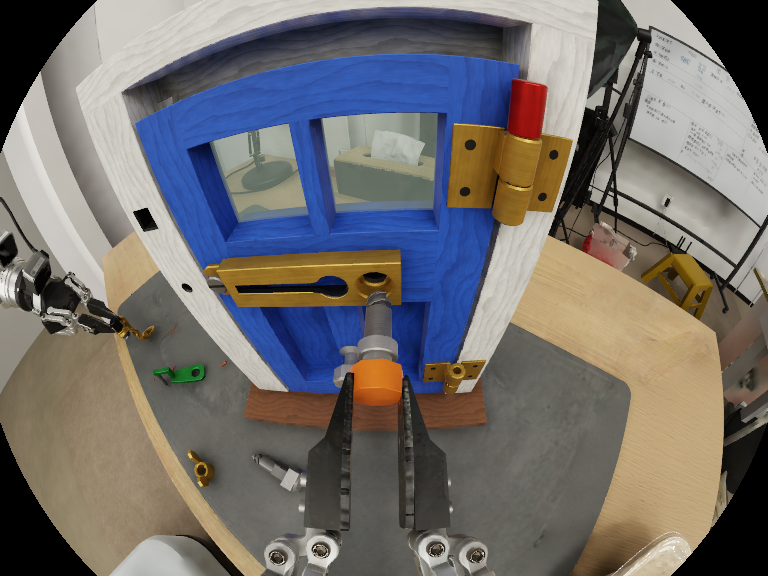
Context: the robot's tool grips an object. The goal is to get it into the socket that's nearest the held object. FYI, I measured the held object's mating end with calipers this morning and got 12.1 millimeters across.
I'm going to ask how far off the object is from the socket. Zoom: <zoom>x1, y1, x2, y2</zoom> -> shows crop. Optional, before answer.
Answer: <zoom>310, 220, 440, 350</zoom>
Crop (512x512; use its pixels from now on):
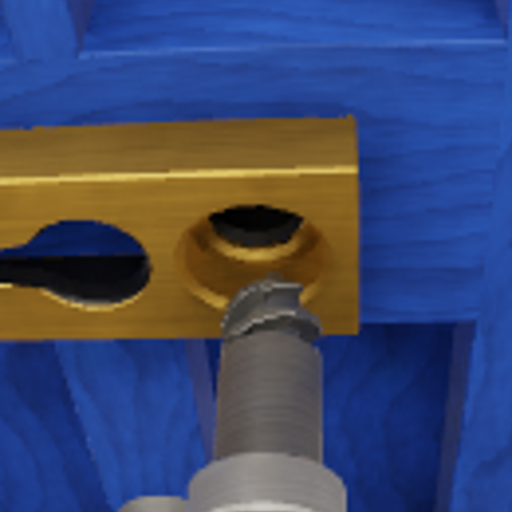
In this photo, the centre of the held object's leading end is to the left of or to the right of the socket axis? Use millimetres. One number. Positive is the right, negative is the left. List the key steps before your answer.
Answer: Leading end at (273, 276), socket at (253, 259)
Gap along the axis ≈ 0.4 mm
Pushed straight in, it lands at (273, 273)
Its miss has a component of 19.8 px to the right
Scale that way ≈ 8.02 px/mm
Offset = 19.8 / 8.02 = 2.5 mm
Final answer: +2.5
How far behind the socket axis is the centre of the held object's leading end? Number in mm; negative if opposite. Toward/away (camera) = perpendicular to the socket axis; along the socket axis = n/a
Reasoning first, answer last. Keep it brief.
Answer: Leading end at (273, 276), socket at (253, 259)
Gap along the axis ≈ 0.4 mm
Pushed straight in, it lands at (273, 273)
Its miss has a component of 13.1 px away from the viewer
Scale that way ≈ 5.43 px/mm
Offset = 13.1 / 5.43 = 2.4 mm
Final answer: +2.4
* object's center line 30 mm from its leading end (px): (267, 481)
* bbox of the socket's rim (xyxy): [182, 209, 325, 305]
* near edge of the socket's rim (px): (255, 208)
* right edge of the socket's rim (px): (326, 262)
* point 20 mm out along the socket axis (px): (248, 390)
